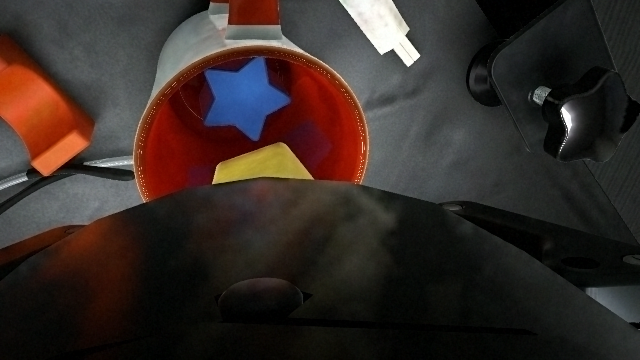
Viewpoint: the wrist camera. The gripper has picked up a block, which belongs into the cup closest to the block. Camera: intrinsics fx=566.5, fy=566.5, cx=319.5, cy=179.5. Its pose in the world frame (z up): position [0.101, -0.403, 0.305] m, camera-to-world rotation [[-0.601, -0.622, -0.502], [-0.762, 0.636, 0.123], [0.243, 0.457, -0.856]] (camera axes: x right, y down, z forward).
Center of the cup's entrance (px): (257, 163)
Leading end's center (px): (266, 194)
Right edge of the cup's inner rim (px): (358, 129)
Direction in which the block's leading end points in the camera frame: [-0.09, -0.35, 0.93]
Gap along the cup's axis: 12.2 mm
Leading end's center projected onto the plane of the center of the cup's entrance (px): (261, 179)

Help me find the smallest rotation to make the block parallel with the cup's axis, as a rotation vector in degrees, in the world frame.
[2, -12, 0]

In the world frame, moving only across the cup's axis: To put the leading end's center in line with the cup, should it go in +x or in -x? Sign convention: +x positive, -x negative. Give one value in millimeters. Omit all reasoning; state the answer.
+6.3

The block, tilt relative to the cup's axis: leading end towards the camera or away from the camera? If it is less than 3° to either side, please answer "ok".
Away

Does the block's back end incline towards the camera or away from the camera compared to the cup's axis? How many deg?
Towards, 10°

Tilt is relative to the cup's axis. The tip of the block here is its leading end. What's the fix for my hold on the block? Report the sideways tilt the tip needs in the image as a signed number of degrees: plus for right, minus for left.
-7°

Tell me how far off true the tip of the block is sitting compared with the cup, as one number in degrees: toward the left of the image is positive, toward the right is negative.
-7°

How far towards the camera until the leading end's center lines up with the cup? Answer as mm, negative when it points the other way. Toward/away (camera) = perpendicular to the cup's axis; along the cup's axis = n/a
+7.2

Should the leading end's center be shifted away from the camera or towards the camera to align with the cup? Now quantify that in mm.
Towards, 7.2 mm
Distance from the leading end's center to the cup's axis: 7.2 mm
